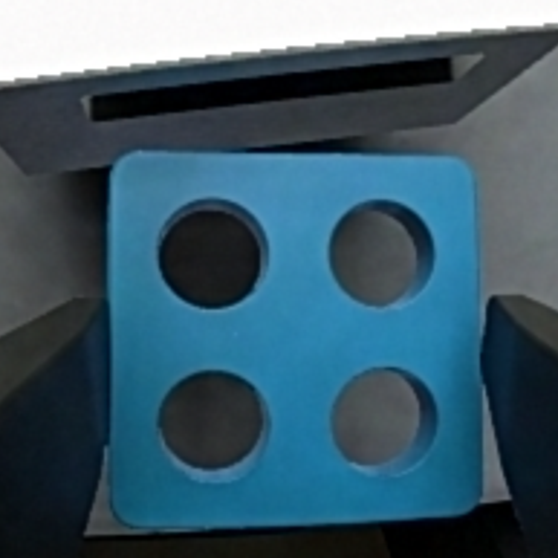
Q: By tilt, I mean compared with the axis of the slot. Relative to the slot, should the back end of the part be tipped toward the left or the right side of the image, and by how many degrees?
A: Toward the right side, 8 degrees

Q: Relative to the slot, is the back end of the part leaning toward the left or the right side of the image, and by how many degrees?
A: Toward the left side, 8 degrees

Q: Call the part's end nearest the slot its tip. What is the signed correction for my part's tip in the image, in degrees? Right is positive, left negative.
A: -8°

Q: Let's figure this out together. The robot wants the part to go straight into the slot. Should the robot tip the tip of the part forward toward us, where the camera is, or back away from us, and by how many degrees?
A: Forward toward us, 2 degrees.
